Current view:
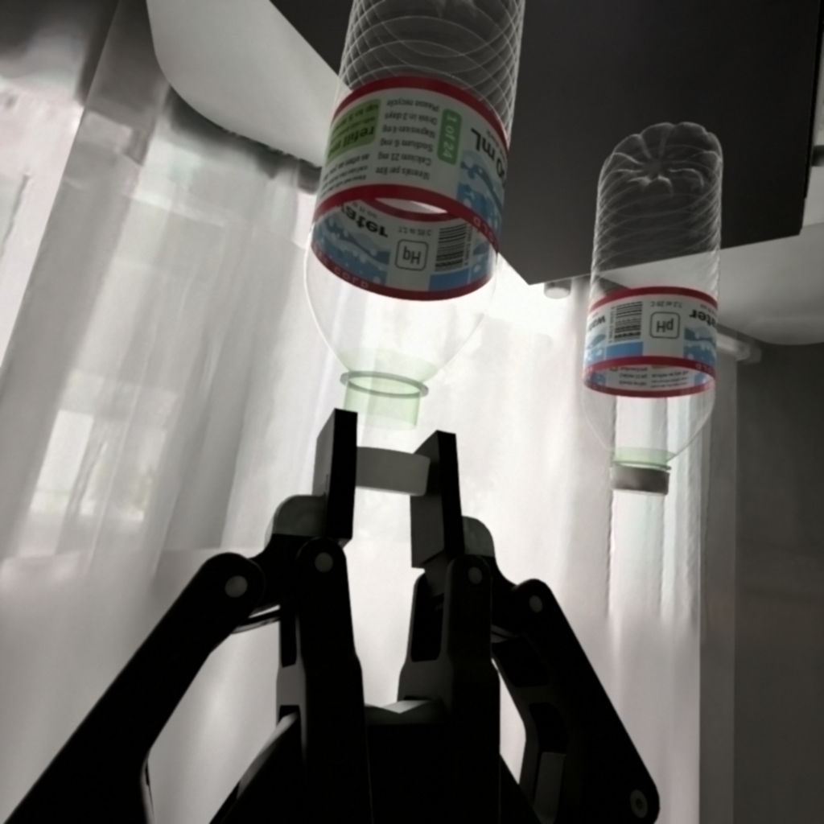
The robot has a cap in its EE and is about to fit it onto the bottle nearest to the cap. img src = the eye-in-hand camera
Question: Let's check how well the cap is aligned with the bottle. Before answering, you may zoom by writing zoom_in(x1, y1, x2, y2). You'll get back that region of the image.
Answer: zoom_in(270, 320, 480, 530)
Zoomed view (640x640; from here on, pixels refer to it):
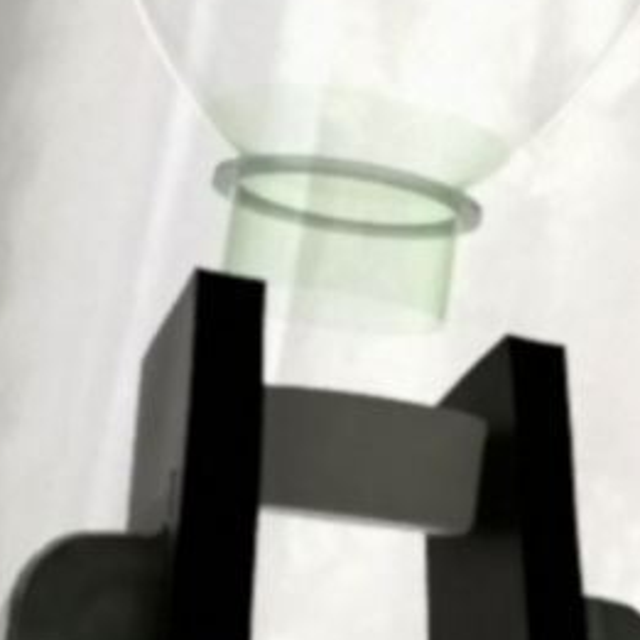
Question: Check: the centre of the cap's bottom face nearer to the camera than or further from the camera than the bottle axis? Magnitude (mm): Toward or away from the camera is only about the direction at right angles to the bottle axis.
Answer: 0.7 mm further
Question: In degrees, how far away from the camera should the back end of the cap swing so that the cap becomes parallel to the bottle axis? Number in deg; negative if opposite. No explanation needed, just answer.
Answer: 1
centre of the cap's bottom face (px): (351, 408)
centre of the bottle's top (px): (346, 208)
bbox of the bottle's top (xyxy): [210, 167, 481, 243]
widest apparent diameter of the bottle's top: 275 px
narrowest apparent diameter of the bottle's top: 63 px
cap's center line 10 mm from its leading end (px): (338, 506)
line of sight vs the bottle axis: 77°
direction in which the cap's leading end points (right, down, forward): [0.12, -0.97, 0.21]
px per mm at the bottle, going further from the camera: 2.2
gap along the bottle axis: 20.4 mm
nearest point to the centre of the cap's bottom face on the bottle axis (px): (316, 402)
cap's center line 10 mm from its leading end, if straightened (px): (337, 506)
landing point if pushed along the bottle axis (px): (380, 215)
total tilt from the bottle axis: 1°
